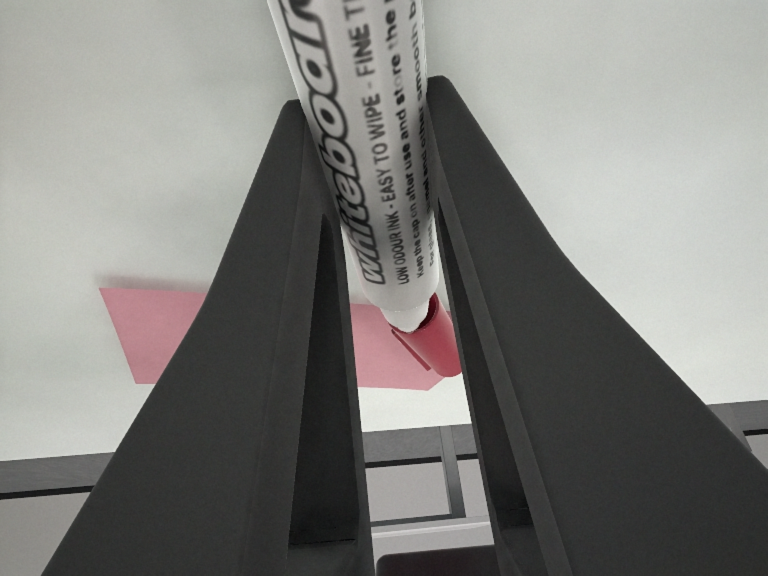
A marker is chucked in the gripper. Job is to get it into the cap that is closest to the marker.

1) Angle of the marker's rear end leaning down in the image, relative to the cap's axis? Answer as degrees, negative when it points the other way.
-4
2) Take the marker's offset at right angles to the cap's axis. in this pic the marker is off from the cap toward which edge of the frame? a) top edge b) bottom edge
b
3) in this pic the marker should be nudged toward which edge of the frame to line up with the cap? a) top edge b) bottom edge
a
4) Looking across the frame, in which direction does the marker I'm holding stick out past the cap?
To the right.
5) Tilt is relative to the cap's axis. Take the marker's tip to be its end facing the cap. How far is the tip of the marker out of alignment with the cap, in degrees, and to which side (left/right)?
13 degrees, left
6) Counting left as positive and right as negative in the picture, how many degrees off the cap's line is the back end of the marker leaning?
-13°
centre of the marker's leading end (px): (410, 332)
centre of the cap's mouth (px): (411, 307)
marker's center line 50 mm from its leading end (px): (383, 194)
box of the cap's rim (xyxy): [388, 285, 435, 330]
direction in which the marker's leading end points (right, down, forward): [0.13, 0.53, 0.83]
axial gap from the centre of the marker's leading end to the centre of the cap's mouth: 4.5 mm
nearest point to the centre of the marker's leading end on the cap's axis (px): (406, 300)
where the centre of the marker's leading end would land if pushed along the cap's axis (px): (415, 338)
